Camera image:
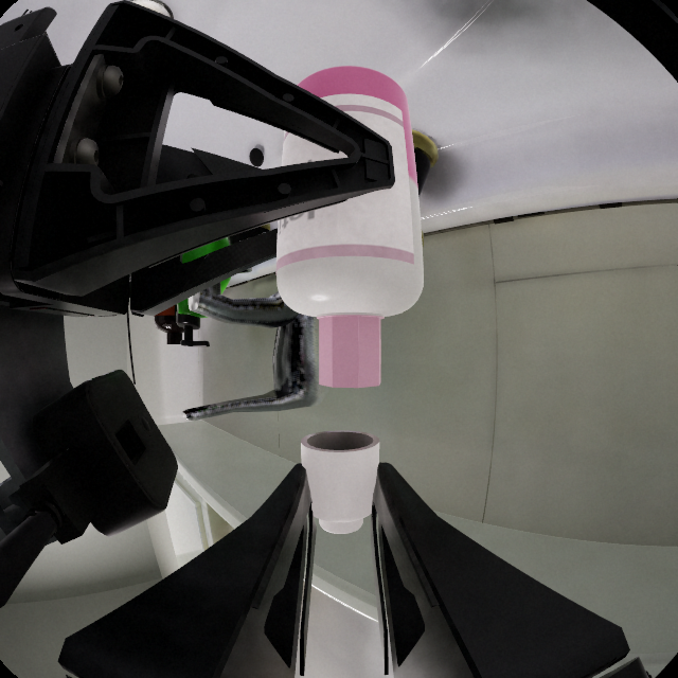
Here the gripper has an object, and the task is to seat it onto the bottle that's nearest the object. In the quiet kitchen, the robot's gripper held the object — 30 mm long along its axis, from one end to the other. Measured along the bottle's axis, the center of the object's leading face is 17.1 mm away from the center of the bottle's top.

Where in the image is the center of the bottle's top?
[350, 383]
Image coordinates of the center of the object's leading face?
[340, 440]
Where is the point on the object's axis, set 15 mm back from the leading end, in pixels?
[340, 485]
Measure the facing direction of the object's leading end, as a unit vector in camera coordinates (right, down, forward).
[-0.01, -1.00, 0.03]
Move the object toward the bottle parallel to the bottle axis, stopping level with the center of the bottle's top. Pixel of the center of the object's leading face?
[339, 384]
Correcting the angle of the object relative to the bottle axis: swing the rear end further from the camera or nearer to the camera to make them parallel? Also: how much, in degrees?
1° further
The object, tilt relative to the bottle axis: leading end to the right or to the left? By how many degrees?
0°
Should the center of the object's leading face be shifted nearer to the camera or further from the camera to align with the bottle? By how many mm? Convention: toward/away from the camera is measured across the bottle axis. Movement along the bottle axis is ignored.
Unclear from this view: probably between 4.0 mm nearer and 7.0 mm further. A closer look or another angle would help.
